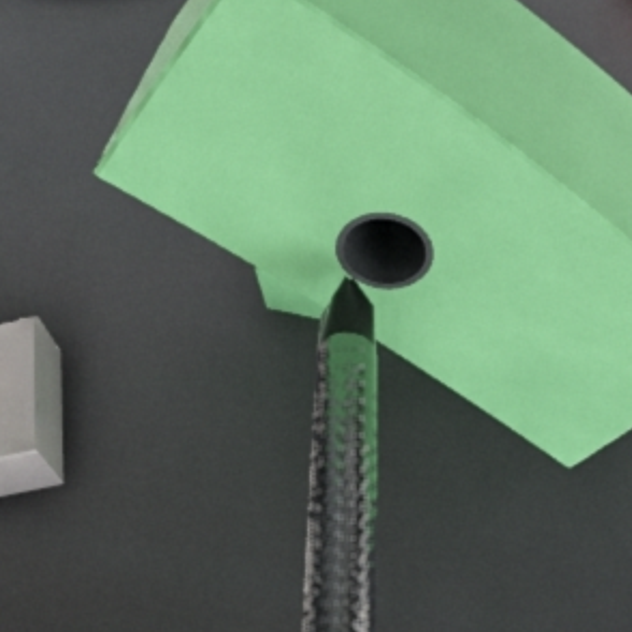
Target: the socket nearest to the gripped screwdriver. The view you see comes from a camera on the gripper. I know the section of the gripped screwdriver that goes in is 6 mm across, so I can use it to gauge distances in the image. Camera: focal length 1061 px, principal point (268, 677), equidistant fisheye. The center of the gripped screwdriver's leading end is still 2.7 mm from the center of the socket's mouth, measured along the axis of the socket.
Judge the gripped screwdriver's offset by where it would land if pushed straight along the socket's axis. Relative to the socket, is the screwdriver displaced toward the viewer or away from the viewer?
Away from the viewer
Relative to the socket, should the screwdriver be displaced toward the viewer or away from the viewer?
Toward the viewer
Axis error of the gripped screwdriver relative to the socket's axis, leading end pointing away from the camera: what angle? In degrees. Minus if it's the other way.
0.9
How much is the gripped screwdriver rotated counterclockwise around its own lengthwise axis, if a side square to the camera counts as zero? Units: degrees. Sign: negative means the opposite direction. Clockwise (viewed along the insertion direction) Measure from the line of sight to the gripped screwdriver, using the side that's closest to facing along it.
-23.1
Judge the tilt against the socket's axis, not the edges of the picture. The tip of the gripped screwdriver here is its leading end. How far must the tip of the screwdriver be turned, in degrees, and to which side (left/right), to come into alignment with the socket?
5.3 degrees, right
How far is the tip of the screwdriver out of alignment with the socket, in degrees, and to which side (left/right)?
5.3 degrees, left
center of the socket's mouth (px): (384, 251)
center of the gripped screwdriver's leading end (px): (347, 281)
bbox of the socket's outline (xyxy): [343, 218, 426, 283]
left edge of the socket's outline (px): (342, 245)
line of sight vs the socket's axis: 37.3°
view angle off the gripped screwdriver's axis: 38.5°
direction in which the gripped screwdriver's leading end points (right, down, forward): [0.06, -0.86, 0.50]
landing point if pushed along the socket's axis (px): (350, 266)
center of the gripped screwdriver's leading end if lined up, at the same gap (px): (382, 266)
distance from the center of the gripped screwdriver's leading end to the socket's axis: 4 mm
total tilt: 5.4°
